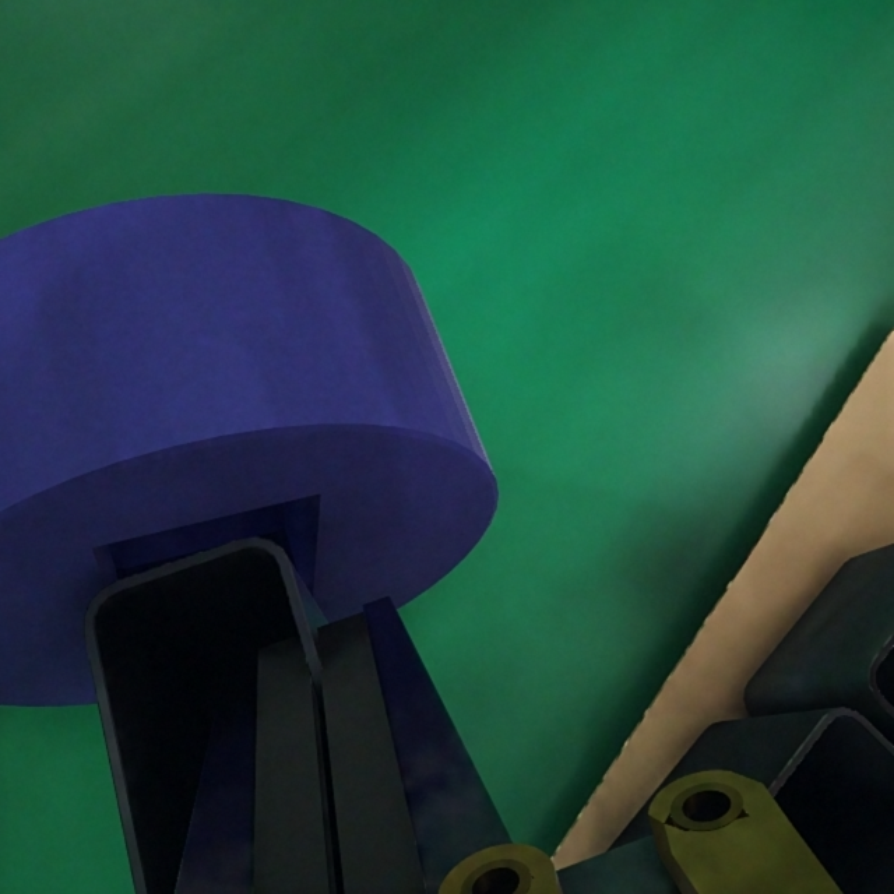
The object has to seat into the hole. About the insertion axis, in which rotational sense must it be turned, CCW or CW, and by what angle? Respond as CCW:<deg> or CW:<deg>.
CW:12
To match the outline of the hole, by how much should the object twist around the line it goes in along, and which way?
Clockwise, 12°.
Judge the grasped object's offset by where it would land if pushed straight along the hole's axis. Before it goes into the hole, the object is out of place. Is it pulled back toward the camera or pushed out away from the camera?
Pushed out
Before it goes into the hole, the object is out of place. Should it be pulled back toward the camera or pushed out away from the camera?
Pulled back
